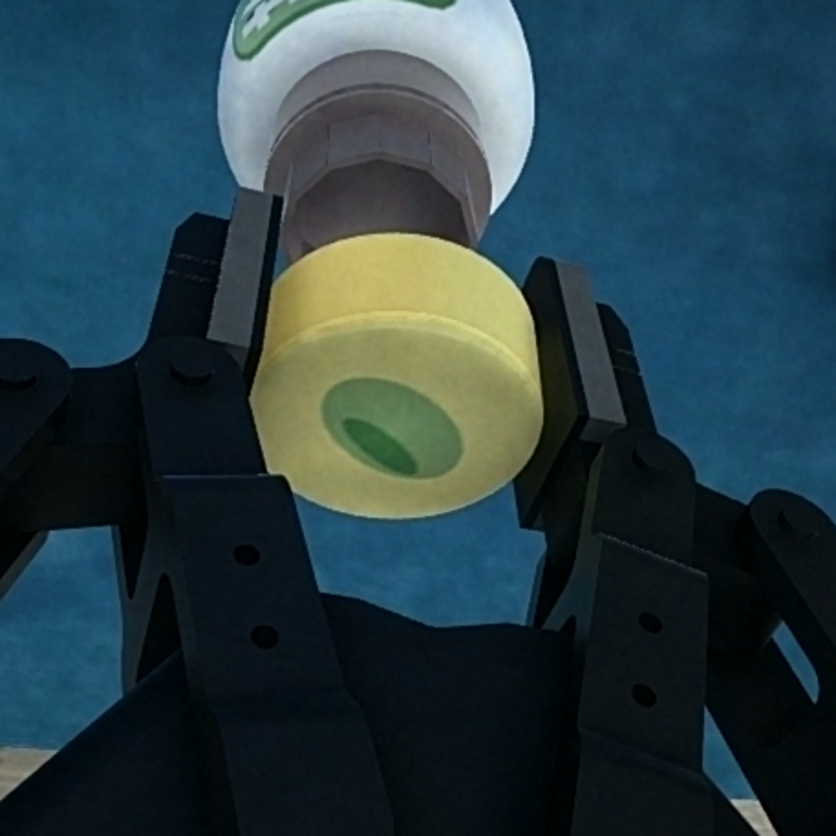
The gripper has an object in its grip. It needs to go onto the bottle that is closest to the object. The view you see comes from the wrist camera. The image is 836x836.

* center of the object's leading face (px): [394, 337]
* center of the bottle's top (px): [377, 241]
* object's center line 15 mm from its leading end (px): [393, 414]
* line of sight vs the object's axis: 44°
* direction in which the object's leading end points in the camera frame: [0.00, -0.69, 0.72]
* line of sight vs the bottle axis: 31°
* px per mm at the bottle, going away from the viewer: 5.0
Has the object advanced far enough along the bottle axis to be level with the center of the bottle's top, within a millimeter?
no
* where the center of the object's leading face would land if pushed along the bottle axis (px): [390, 210]
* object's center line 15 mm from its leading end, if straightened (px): [396, 403]
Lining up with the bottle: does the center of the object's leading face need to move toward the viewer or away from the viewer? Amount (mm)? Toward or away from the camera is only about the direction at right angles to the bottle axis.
away, 6.1 mm
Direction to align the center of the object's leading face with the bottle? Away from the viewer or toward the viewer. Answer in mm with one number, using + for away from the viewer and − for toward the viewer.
6.1
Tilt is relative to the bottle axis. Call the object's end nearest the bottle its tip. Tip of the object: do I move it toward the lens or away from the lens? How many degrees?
Away from the lens, 8°
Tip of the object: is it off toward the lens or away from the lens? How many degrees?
Toward the lens, 8°
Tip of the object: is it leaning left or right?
Right.
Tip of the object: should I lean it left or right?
Left.
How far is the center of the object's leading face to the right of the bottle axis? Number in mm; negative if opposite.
2.3
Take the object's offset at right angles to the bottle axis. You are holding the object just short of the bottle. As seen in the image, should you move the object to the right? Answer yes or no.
No
